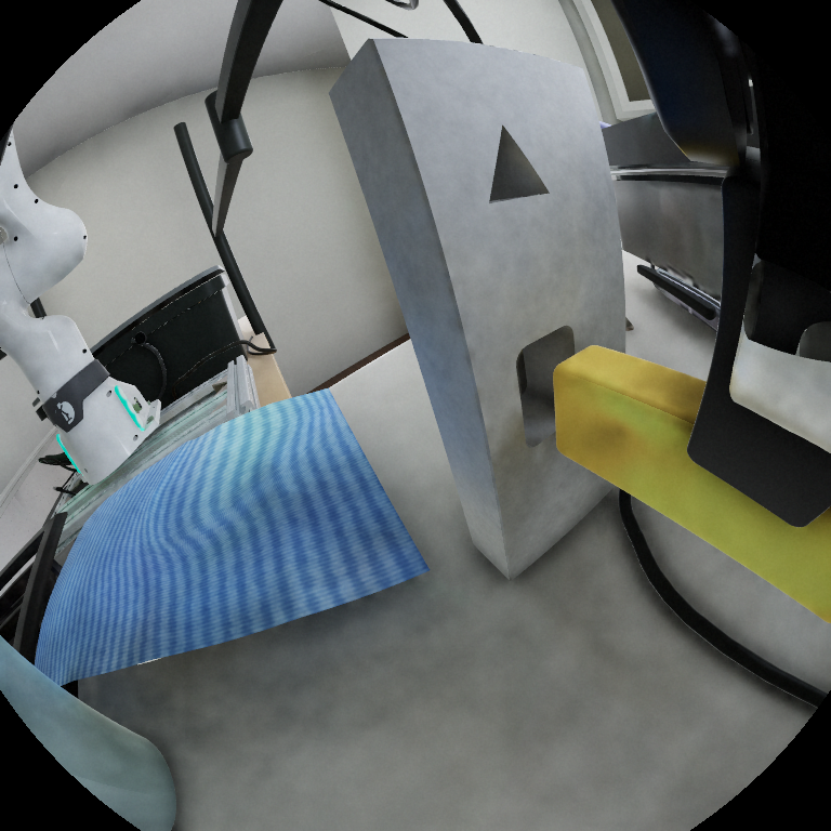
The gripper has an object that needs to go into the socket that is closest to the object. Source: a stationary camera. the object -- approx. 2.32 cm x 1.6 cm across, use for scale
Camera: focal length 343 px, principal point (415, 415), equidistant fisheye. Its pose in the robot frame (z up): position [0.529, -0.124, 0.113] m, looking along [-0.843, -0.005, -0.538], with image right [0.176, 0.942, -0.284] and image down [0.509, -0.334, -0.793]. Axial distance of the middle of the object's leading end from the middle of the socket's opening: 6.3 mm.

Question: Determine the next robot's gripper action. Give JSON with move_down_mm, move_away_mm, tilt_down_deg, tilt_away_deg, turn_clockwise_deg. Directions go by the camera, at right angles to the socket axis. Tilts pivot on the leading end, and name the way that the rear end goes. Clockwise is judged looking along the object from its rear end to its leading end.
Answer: {"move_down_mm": 0.0, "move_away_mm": -0.2, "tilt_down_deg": 1, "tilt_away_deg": 1, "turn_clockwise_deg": -1}
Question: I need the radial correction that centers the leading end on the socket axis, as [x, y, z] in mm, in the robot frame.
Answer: [0.1, -0.1, 0.1]
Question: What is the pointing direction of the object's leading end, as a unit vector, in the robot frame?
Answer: [-0.94, -0.34, -0.02]
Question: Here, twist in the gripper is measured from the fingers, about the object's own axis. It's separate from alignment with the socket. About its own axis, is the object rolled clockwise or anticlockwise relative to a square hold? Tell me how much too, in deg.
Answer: 19° clockwise
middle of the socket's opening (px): (551, 388)
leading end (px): (572, 397)
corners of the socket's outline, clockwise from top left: (513, 353), (572, 319), (577, 414), (526, 453)
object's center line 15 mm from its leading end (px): (627, 421)
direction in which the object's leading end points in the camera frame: [-0.48, -0.35, 0.80]
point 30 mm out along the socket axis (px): (663, 439)
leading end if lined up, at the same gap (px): (571, 396)
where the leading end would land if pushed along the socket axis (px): (551, 388)
